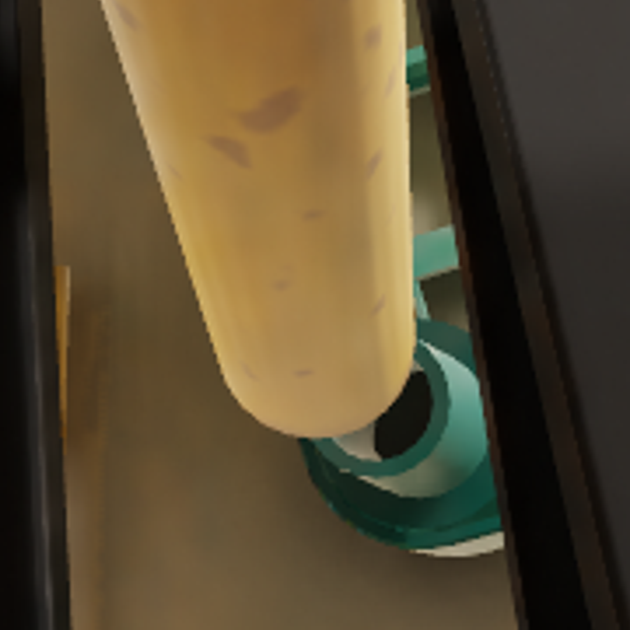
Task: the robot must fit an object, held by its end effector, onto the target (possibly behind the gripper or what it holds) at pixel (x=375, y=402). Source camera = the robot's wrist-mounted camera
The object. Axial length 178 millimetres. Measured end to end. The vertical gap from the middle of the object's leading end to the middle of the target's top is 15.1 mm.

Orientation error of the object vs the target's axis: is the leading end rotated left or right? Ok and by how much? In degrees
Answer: 11° left

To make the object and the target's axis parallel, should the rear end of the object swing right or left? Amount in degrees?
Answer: 11° left

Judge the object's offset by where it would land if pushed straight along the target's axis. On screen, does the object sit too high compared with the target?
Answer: Yes

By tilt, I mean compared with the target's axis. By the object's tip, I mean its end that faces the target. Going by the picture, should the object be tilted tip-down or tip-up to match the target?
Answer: tip-up
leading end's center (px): (315,340)
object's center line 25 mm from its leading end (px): (303,275)
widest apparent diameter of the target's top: 152 px
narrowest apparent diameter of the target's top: 146 px
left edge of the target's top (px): (302,405)
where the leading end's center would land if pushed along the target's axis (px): (348,358)
